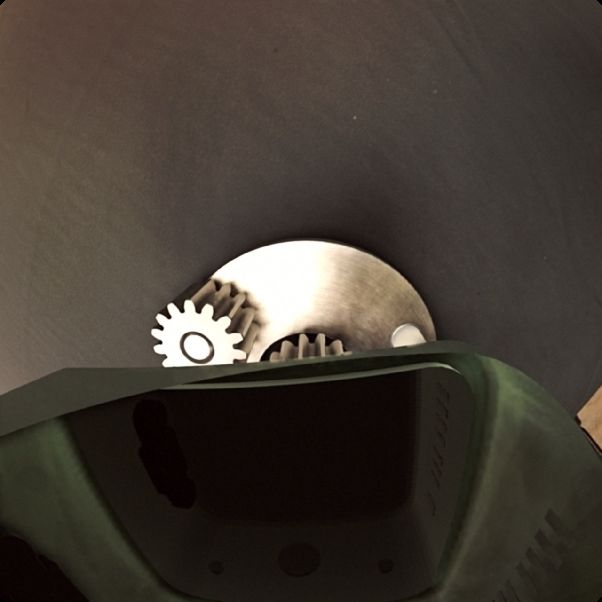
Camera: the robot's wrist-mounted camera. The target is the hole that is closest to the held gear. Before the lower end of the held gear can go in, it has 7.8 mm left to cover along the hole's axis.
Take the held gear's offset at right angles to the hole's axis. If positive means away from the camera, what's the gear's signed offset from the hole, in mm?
-8.7 mm
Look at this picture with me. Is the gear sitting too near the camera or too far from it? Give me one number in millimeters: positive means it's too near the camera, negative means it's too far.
+8.7 mm
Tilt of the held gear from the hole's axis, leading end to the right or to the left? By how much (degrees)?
left, 1 deg
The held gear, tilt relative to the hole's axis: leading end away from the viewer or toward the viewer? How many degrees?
0 deg
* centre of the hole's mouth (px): (306, 376)
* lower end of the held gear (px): (312, 372)
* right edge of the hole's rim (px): (356, 377)
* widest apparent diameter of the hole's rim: 98 px
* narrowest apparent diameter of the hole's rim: 78 px
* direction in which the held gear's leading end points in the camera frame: [0.03, -0.37, 0.93]
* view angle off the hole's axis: 37 deg
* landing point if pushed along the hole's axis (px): (312, 362)
